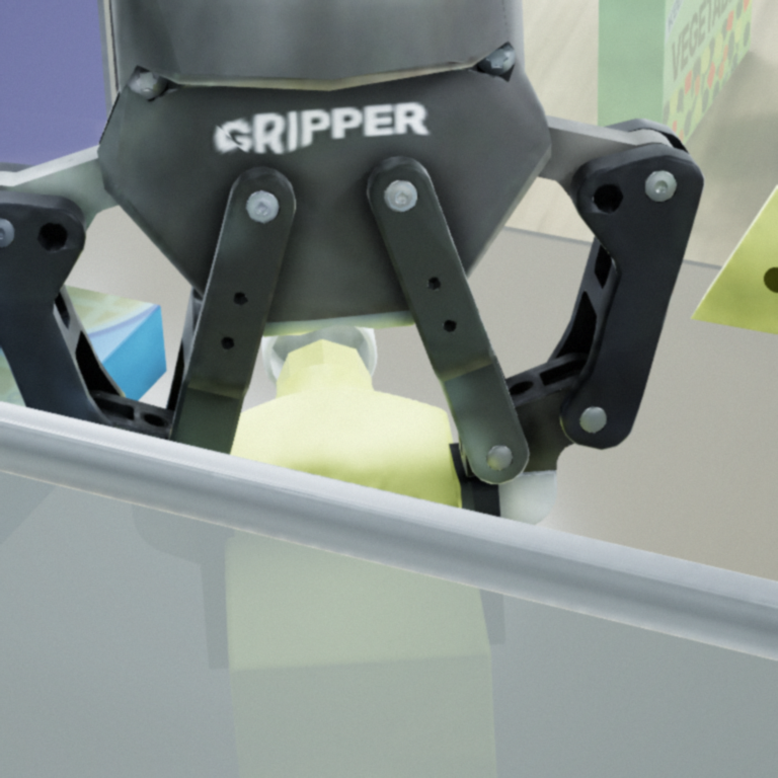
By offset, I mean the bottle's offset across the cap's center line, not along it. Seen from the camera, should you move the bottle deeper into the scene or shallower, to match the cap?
Shallower

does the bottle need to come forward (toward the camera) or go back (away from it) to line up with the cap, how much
forward, 2 mm

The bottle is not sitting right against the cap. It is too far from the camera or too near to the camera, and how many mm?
Too far from the camera, by 2 mm.
